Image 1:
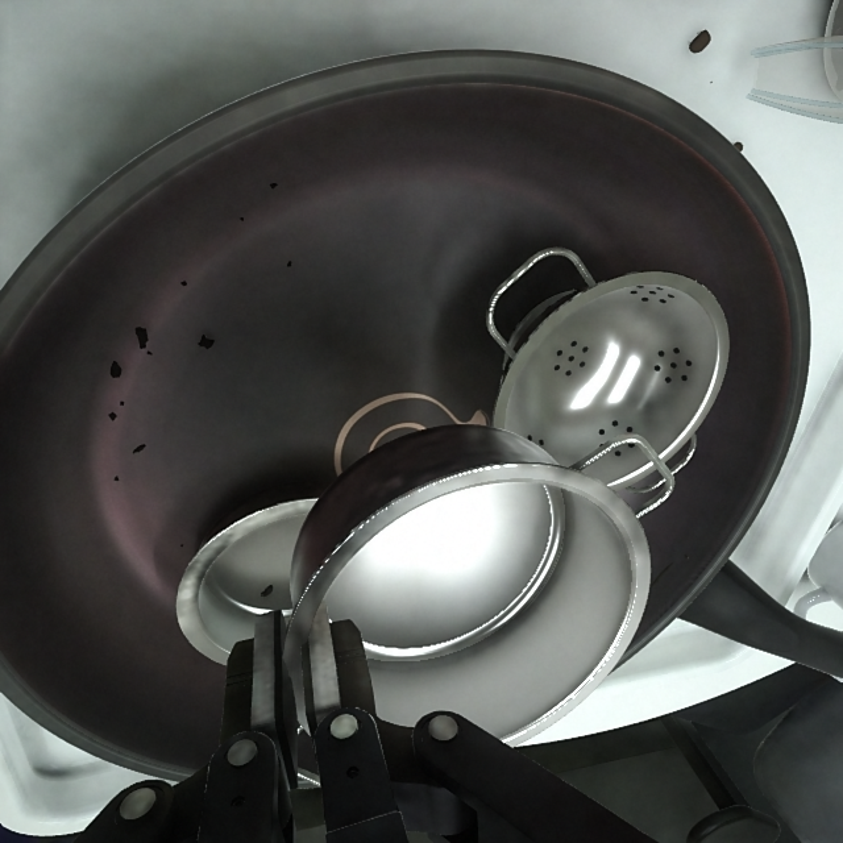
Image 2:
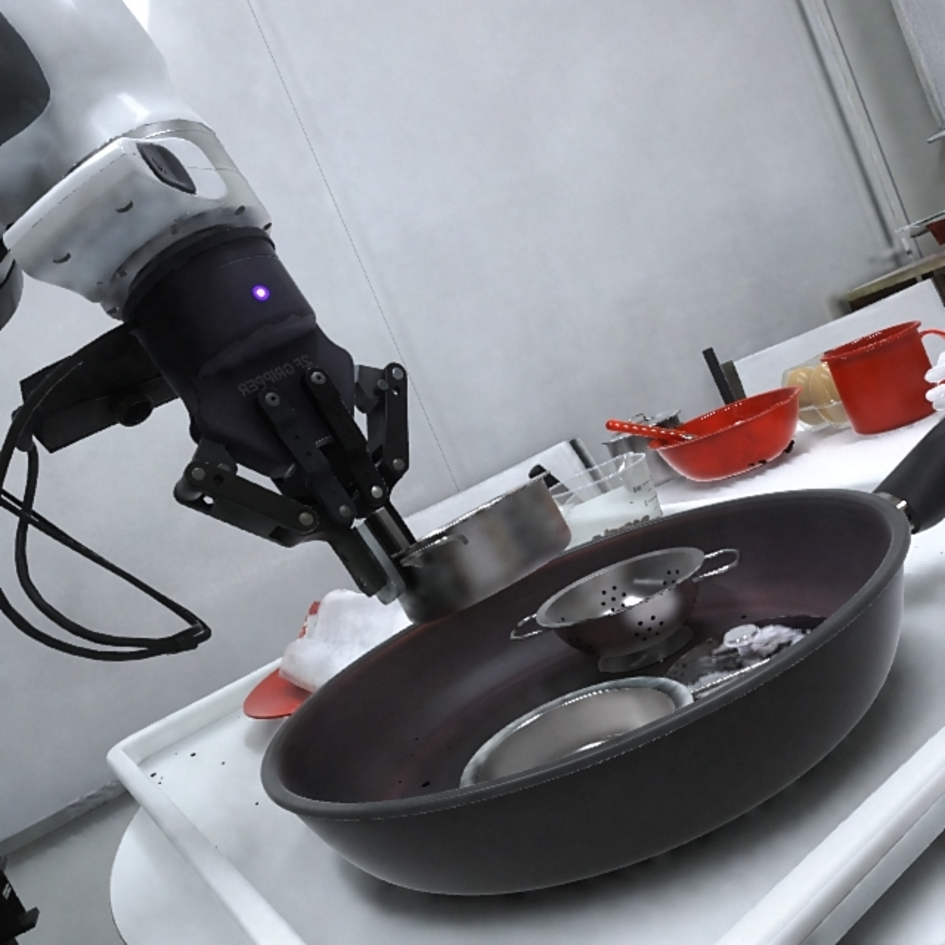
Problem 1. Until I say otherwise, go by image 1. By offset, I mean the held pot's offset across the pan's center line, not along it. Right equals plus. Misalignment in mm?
-4.5 mm
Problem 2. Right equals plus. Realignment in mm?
4.5 mm
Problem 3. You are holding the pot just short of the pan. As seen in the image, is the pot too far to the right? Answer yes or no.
No
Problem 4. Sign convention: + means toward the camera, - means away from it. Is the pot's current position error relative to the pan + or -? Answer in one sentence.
The error is +.
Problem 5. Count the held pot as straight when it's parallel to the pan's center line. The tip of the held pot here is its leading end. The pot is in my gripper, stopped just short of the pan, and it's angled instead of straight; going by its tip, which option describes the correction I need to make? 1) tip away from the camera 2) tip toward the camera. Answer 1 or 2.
2
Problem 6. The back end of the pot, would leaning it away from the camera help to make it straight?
Yes
